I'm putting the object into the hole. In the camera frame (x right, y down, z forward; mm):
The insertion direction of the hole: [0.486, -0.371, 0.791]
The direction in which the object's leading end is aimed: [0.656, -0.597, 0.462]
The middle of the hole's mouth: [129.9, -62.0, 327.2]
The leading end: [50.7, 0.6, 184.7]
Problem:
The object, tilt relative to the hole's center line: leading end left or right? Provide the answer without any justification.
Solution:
right

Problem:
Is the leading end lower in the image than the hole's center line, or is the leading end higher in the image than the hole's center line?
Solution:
higher

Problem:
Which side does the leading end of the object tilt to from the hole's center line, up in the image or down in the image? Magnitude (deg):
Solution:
up, 20.1°

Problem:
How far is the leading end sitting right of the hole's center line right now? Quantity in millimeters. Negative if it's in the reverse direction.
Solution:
6.5
